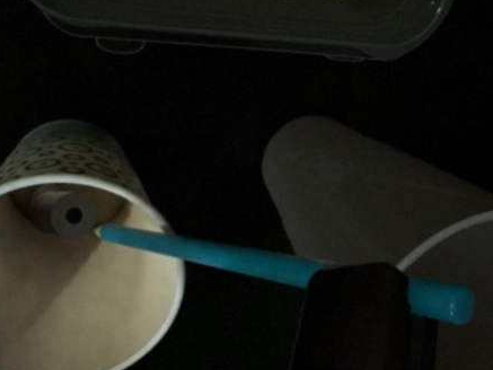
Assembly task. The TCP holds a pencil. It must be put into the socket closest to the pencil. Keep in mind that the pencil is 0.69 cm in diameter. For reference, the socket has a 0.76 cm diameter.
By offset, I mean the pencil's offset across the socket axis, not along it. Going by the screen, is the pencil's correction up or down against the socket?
The correction is up on the screen.
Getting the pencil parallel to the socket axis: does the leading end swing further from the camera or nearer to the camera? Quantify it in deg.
Nearer, 0.6 degrees
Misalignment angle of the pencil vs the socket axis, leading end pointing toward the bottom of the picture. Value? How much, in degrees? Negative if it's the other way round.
-0.8
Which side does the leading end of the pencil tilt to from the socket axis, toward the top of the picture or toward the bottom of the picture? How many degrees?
Up, 0.8 degrees
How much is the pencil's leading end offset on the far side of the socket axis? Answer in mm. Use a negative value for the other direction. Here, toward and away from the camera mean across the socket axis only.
-2.5
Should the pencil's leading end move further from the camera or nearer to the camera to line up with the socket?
Further
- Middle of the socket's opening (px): [74, 215]
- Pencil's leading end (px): [94, 229]
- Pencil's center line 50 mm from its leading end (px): [148, 240]
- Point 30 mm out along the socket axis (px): [99, 218]
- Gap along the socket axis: 32.8 mm
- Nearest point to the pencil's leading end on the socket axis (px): [102, 219]
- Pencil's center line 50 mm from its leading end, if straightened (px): [150, 238]
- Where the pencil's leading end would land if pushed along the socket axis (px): [66, 225]
